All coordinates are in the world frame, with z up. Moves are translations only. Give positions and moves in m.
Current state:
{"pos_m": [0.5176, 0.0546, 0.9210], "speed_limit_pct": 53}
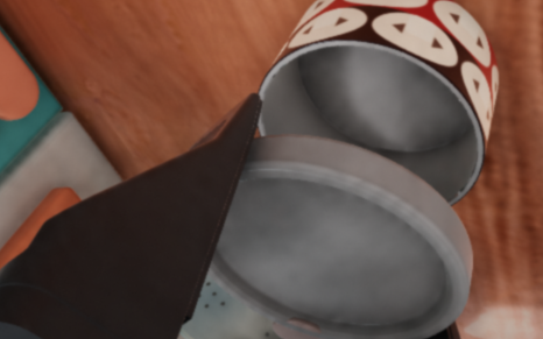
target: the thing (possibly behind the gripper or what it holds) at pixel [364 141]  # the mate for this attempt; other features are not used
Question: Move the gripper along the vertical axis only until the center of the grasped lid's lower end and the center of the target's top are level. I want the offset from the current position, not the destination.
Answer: [0.0000, 0.0000, -0.0315]
